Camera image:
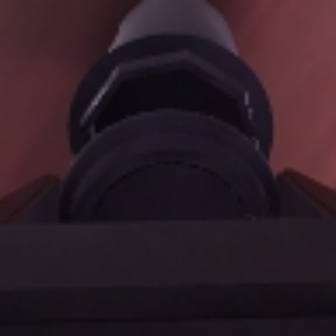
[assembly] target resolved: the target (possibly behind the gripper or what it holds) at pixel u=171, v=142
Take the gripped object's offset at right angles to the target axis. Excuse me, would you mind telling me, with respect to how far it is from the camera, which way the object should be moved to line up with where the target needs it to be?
Nearer the camera
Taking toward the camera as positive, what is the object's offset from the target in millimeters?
-7 mm
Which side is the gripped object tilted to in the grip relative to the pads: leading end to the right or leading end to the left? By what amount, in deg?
Can't tell exactly from this view: probably between 35° left and 36° right. A closer look or another angle would help.
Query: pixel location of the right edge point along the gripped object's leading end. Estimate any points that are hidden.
[281, 215]
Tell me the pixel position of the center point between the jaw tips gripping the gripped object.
[164, 193]
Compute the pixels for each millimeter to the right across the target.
5.9
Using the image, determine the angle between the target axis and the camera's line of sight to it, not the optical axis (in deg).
29°
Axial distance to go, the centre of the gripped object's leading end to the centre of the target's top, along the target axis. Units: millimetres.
9 mm
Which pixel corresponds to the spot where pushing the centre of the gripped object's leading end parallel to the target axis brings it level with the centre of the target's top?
[170, 181]
